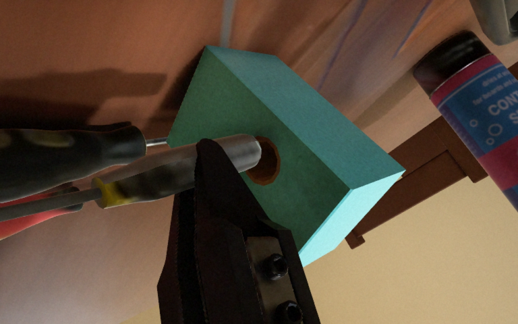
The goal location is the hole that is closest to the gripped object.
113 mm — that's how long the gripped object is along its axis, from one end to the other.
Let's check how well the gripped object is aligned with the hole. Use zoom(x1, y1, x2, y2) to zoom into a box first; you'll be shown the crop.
zoom(100, 60, 290, 250)
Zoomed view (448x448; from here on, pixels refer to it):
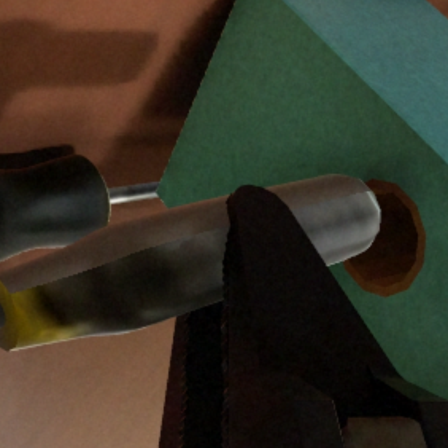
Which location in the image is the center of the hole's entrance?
[379, 238]
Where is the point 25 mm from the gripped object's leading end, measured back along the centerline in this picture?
[230, 245]
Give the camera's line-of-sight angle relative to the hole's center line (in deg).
41.6
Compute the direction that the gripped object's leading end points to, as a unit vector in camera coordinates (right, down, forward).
[0.62, -0.19, 0.76]
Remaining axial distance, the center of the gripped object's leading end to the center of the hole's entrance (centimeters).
0.50 cm
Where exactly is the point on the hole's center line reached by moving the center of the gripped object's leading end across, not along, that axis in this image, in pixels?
[357, 242]
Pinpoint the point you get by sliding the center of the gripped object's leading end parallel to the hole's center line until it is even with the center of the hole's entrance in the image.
[378, 209]
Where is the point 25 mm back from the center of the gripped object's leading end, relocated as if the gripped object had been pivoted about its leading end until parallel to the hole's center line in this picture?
[224, 230]
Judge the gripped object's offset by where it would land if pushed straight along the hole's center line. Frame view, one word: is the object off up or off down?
up
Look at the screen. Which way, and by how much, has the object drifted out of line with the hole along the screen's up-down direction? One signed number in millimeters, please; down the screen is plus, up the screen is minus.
-4.4 mm
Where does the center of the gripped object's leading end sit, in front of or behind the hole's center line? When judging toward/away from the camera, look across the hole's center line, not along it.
In front
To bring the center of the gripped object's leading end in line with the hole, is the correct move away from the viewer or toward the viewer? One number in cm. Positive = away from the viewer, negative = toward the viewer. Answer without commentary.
0.08
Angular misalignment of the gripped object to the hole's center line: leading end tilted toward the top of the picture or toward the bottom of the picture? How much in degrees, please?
4.4° up
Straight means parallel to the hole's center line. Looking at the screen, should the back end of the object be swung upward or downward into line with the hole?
upward
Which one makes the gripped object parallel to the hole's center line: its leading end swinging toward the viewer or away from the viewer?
Toward
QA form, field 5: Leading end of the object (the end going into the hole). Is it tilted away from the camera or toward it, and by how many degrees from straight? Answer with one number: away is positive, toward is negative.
1.6°
